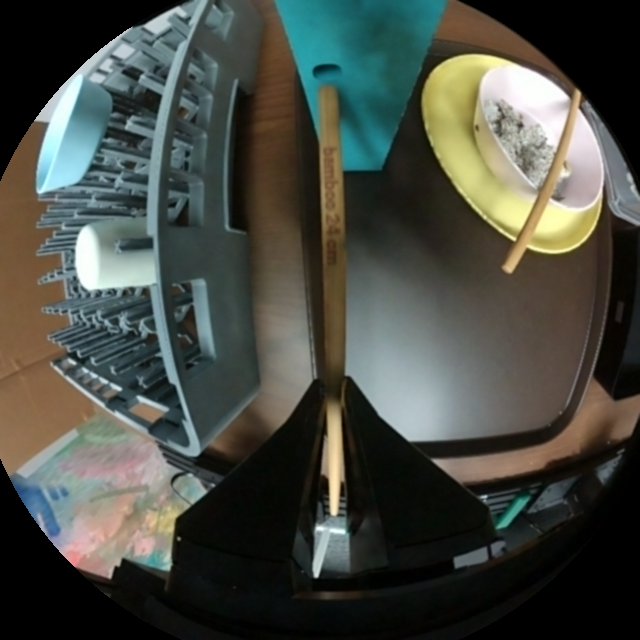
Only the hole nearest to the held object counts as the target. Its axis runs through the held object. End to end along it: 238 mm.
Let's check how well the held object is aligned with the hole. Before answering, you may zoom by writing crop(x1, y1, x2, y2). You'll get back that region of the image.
crop(270, 30, 370, 130)
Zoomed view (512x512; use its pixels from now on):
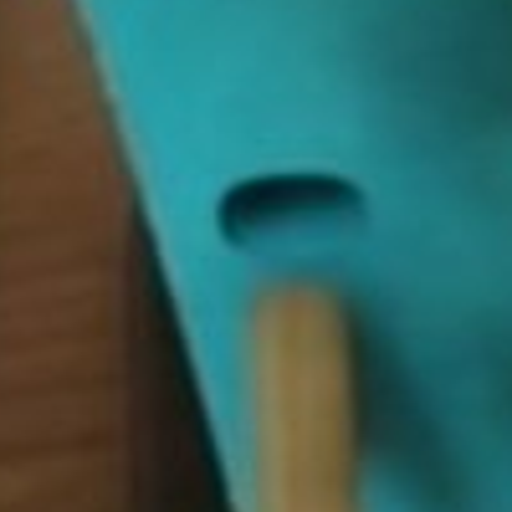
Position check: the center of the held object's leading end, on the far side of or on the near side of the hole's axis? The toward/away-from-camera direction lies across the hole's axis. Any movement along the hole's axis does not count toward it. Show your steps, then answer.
Leading end at (294, 297), hole at (292, 216)
Gap along the axis ≈ 1.4 mm
Pushed straight in, it lands at (293, 285)
Its miss has a component of 69.2 px to the far side
Scale that way ≈ 8.13 px/mm
Offset = 69.2 / 8.13 = 8.5 mm
=> far side
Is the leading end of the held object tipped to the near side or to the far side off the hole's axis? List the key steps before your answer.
Leading end at (294, 297)
10 mm back along its center line: (299, 396)
If it were straight, that would be at (302, 392)
The difference has a component of 4.6 px to the far side
At about 7.32 px/mm, that's 4.6 / 7.32 = 0.6 mm
Its rear end leans asin(0.6 / 10) = 3° that way, so its leading end points to the near side
=> near side
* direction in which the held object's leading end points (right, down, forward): [-0.03, -0.95, -0.31]
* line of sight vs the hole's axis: 46 degrees
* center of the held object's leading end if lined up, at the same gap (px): (293, 228)
